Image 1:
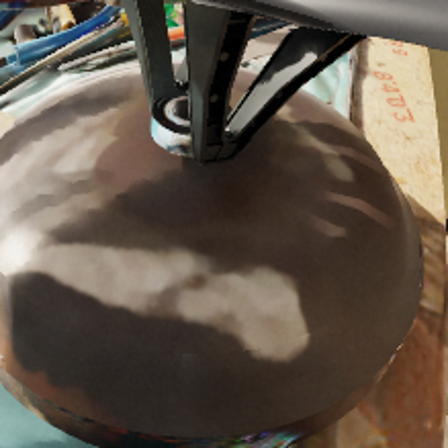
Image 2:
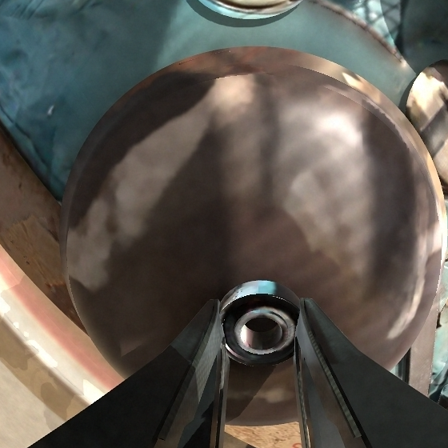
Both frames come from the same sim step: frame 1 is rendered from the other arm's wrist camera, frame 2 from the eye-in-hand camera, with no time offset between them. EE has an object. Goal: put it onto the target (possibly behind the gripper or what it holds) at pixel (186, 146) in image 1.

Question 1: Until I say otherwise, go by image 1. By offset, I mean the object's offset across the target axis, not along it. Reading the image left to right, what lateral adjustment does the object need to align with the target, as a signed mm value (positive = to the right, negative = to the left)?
-1.3 mm
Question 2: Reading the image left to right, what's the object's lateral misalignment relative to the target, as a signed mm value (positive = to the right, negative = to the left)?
+1.3 mm
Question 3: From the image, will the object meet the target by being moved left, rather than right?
Yes
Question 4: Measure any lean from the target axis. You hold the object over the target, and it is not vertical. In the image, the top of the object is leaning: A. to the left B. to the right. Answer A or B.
B
